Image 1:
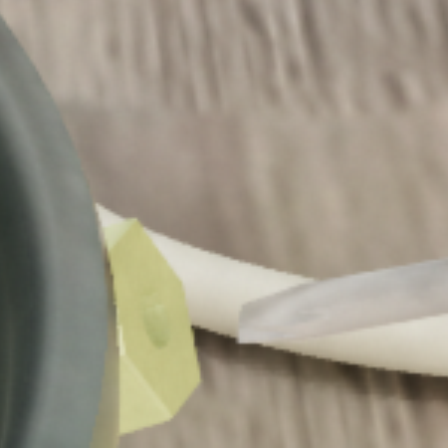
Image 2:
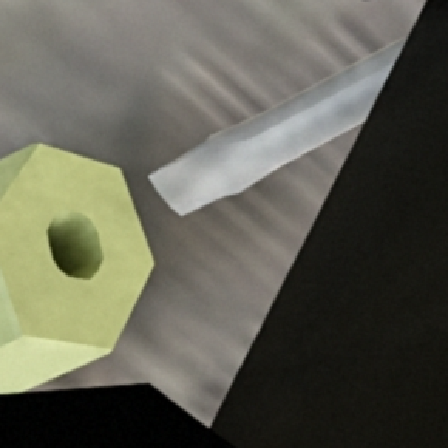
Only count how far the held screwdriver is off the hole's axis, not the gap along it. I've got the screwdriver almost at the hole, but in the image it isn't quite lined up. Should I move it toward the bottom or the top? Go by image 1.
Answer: top

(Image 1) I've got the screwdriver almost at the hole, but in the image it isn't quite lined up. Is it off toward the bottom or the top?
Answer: bottom

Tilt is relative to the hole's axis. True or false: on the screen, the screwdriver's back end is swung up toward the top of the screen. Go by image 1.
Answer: False

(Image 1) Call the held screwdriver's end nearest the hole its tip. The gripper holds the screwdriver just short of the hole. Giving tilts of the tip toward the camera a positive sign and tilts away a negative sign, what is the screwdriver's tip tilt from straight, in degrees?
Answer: +5°

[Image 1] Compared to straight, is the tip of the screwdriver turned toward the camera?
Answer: Yes

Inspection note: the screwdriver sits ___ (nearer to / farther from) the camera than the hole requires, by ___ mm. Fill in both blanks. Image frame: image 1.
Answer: Farther from, 2 mm
